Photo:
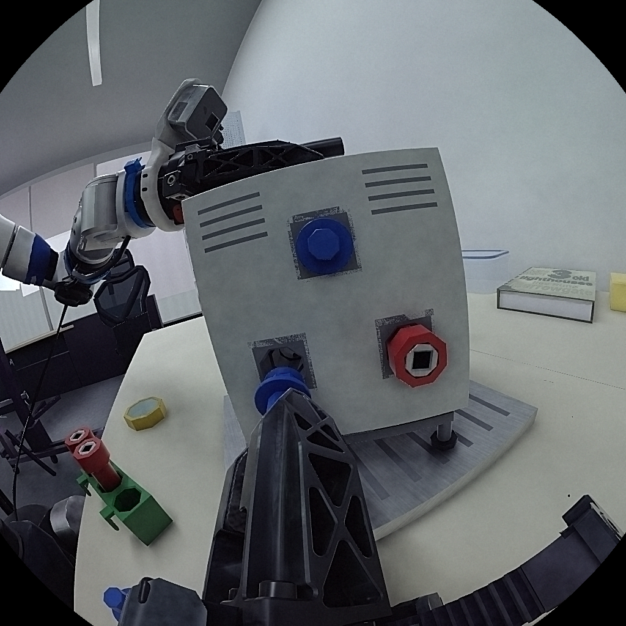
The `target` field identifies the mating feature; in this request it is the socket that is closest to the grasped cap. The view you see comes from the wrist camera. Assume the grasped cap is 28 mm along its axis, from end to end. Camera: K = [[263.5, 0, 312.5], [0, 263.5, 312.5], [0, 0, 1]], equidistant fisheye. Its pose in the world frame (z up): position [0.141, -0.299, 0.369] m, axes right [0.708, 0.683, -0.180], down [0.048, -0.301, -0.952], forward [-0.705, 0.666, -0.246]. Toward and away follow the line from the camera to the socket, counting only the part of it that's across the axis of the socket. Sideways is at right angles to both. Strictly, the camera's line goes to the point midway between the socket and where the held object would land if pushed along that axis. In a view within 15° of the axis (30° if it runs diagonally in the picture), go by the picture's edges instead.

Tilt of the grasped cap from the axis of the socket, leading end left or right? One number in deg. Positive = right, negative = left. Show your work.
Leading end at x=284, y=381
10 mm back along its center line: x=283, y=394
If it were straight, that would be at x=280, y=392
The difference has a component of 3.5 px right
At about 2.41 px/mm, that's 3.5 / 2.41 = 1.5 mm
Its rear end leans asin(1.5 / 10) = 9° that way, so its leading end points left
So: -9
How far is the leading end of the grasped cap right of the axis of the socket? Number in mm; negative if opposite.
2.8
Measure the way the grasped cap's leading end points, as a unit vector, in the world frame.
[-0.72, 0.69, 0.07]
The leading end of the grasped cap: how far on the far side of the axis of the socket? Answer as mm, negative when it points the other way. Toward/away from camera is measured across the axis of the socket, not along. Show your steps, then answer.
Leading end at x=284, y=381, socket at x=283, y=368
Gap along the axis ≈ 3.6 mm
Pushed straight in, it lands at x=285, y=378
Its miss has a component of 8.3 px farther from the camera
Scale that way ≈ 1.94 px/mm
Offset = 8.3 / 1.94 = 4.3 mm
So: 4.3
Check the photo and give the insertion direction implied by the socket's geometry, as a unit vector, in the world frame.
[-0.65, 0.76, -0.06]
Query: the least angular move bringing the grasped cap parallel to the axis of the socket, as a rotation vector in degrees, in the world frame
[-5, -5, -5]
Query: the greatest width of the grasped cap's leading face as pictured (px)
38
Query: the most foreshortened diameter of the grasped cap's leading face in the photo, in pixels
31
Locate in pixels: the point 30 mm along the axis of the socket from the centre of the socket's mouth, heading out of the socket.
x=269, y=401
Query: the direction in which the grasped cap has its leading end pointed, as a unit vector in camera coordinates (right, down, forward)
[-0.05, -0.31, 0.95]
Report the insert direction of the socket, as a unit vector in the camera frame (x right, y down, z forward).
[0.07, -0.20, 0.98]
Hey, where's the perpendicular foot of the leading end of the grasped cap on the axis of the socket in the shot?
x=281, y=371
